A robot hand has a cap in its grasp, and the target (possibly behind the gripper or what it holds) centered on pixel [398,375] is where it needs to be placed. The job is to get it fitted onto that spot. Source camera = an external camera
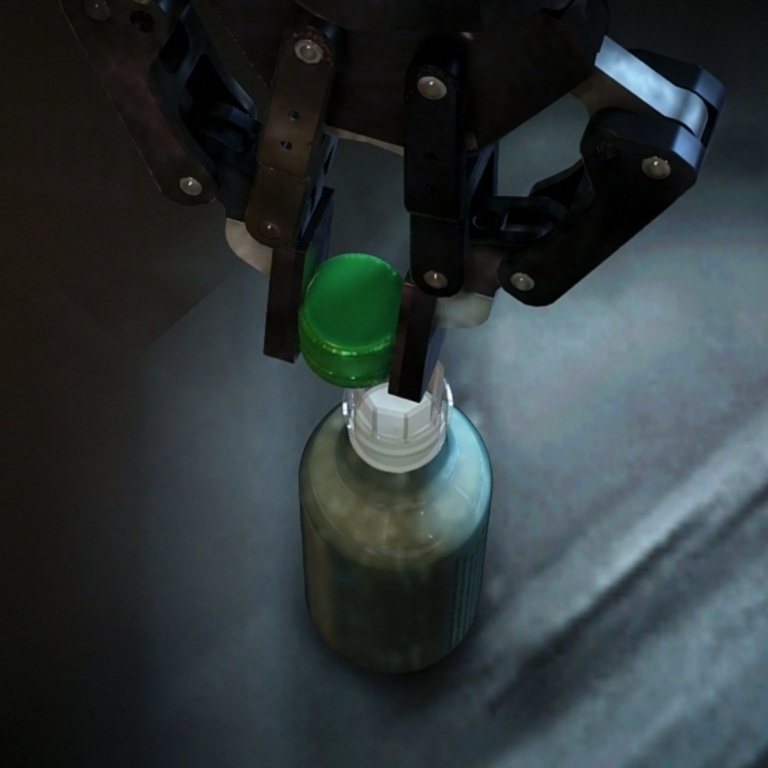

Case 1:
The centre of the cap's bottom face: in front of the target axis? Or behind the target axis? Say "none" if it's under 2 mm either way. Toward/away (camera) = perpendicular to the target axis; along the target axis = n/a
behind
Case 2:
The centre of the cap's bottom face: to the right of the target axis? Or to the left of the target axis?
left
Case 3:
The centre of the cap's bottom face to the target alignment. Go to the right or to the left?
right
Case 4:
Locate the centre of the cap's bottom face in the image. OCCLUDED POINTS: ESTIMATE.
(354, 337)
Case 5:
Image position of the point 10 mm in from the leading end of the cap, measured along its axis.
(354, 320)
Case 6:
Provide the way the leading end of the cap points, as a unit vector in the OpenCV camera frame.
[0.00, 0.37, 0.93]
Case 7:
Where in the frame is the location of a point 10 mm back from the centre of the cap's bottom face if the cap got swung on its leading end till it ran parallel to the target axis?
(354, 319)
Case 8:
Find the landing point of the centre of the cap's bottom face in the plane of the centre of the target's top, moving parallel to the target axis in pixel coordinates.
(355, 349)
